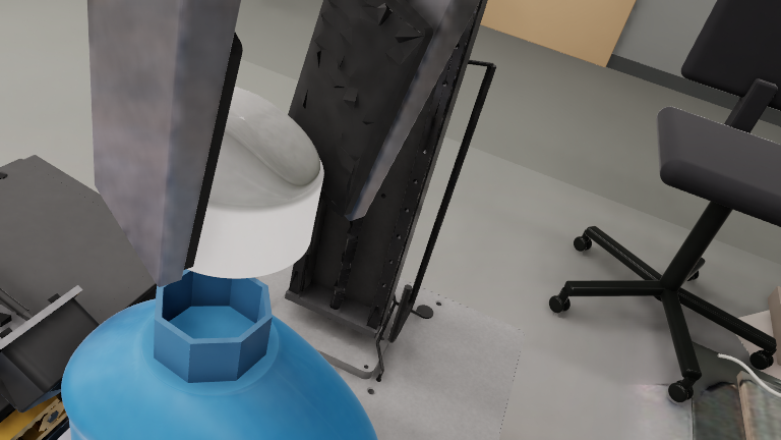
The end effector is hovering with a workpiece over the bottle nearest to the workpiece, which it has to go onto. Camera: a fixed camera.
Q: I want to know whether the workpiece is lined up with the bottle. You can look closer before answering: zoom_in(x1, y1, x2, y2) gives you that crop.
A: zoom_in(70, 80, 430, 440)
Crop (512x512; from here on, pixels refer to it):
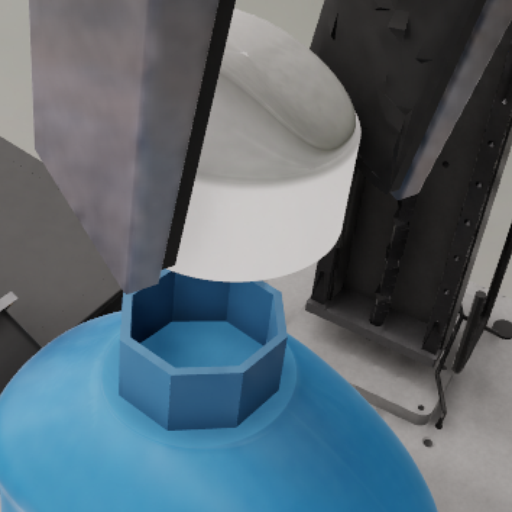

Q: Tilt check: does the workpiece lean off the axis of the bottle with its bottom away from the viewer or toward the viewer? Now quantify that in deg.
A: 1.2° toward

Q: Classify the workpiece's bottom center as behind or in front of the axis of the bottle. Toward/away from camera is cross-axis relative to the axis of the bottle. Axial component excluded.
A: In front
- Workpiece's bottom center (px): (232, 208)
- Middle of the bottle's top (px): (205, 314)
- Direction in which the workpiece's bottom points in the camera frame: [-0.21, 0.81, 0.55]
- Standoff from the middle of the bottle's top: 22.8 mm
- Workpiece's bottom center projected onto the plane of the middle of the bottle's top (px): (220, 324)
